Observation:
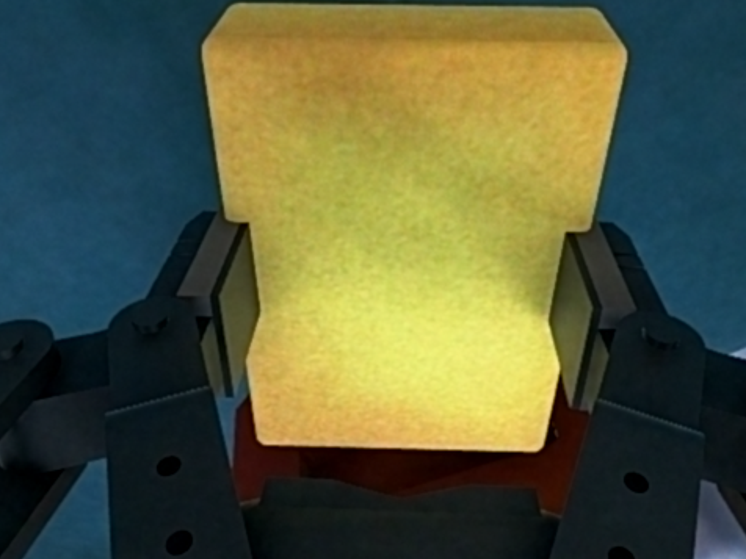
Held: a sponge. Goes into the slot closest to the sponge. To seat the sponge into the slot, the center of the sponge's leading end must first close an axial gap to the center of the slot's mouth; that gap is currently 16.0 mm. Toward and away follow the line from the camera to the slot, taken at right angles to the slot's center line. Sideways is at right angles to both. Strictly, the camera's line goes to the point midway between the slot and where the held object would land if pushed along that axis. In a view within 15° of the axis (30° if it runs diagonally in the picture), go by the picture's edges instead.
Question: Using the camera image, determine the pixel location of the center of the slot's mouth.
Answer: (420, 444)
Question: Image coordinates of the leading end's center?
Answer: (400, 415)
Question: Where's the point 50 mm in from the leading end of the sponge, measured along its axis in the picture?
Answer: (400, 258)
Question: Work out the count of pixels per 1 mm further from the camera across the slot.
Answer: 3.3
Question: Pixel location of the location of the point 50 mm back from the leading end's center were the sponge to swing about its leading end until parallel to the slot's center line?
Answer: (324, 282)
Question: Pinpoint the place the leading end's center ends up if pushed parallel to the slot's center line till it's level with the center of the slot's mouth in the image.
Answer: (418, 449)
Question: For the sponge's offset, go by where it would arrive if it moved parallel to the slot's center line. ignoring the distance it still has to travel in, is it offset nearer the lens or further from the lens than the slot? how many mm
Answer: nearer the lens, 1 mm
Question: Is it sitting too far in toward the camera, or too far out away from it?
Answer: Too far in toward the camera
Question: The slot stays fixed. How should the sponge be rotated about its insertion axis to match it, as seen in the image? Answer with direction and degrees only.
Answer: counterclockwise 10 degrees
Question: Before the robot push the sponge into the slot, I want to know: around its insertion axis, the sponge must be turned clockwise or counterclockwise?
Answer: Counterclockwise
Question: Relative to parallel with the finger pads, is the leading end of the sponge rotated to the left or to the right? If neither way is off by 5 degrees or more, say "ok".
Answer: ok
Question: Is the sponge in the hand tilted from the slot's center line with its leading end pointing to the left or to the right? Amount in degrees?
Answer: left, 19 degrees
